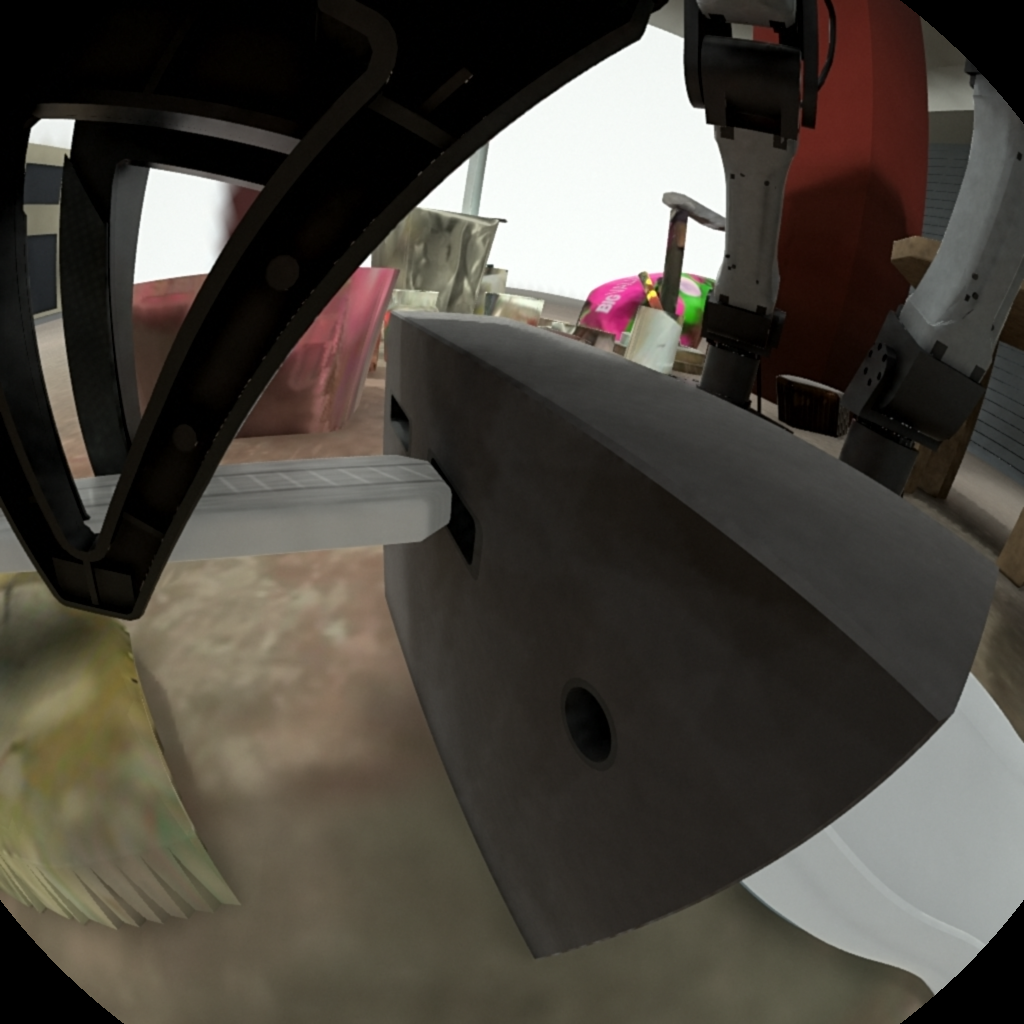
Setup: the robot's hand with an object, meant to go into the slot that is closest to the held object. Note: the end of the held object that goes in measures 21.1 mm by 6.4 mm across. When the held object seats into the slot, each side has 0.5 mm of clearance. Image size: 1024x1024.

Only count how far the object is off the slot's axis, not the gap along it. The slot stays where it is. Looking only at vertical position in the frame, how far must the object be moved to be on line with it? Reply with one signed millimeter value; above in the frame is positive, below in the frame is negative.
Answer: -2.3 mm
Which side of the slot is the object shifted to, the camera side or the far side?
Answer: The far side, 2.0 mm.
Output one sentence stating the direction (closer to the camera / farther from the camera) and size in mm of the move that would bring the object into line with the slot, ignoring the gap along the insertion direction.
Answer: Move it 2.0 mm closer to the camera.
